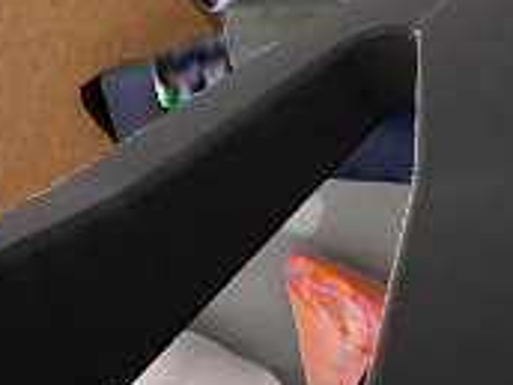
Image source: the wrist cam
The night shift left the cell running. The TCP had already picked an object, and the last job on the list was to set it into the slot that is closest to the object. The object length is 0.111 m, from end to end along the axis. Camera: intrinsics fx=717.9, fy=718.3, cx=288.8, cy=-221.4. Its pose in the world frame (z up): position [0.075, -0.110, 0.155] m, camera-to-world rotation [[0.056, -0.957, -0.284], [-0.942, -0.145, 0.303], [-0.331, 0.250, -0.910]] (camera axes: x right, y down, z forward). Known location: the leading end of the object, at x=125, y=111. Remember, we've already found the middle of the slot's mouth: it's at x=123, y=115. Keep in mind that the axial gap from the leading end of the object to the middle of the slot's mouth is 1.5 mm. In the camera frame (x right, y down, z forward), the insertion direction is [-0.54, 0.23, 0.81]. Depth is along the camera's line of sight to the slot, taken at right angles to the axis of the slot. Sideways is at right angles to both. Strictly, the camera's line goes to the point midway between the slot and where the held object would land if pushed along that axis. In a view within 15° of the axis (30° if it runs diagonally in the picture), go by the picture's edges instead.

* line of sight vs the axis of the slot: 23°

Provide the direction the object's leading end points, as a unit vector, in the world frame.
[-0.53, 0.78, -0.32]

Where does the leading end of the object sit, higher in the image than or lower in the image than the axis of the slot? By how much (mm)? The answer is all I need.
0.5 mm higher
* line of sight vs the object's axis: 30°
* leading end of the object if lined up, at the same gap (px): x=126, y=116

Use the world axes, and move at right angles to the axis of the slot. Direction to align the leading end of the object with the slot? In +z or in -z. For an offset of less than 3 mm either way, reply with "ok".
ok

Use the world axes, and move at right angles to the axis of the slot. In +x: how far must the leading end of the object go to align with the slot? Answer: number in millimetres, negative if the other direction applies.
-0.6
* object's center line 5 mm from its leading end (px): x=143, y=111

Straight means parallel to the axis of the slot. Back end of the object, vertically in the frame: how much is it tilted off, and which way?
10°, up

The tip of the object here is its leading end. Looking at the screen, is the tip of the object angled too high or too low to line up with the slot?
Too low
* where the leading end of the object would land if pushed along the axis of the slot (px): x=121, y=110

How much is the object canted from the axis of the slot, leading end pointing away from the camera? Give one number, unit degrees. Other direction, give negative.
-6

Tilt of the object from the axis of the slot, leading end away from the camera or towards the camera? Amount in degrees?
6° towards

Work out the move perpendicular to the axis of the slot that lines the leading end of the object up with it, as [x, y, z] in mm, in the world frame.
[-0.6, -0.3, 0.1]
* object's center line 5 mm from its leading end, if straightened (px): x=138, y=116
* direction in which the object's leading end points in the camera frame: [-0.66, 0.31, 0.68]
